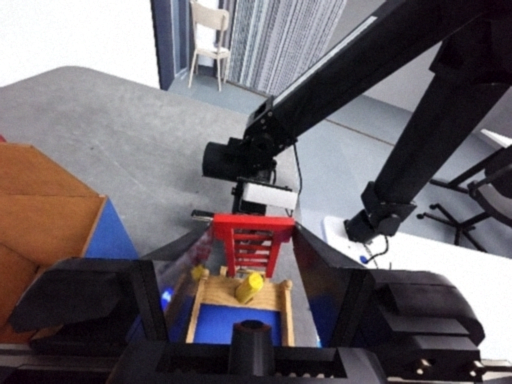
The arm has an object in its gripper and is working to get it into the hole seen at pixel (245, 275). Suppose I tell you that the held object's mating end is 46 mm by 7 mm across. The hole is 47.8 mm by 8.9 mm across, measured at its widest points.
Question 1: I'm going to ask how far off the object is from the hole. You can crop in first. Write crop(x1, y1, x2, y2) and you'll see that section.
crop(200, 190, 350, 340)
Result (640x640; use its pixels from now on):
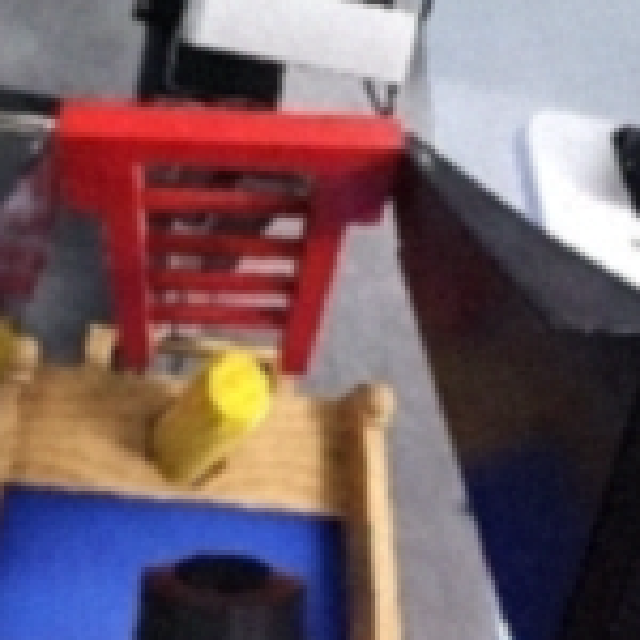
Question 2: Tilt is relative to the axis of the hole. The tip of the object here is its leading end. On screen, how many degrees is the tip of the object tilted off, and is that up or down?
4.4°, down
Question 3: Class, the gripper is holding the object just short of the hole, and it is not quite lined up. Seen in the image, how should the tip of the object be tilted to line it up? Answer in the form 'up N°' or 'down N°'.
up 4.4°
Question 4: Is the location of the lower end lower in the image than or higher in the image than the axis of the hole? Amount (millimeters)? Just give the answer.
Lower, 8.3 mm
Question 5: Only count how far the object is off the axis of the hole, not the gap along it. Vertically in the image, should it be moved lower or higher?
Higher
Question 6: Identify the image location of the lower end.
(214, 365)
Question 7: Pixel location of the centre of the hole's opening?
(192, 362)
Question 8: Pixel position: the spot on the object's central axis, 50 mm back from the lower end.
(221, 271)
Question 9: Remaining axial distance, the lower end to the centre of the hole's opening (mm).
Unclear at this size: roughly 21 to 47 mm. A closer look would settle it.
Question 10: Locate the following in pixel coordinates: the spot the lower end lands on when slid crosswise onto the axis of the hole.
(214, 332)
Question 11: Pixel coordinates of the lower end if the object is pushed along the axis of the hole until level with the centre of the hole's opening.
(192, 393)
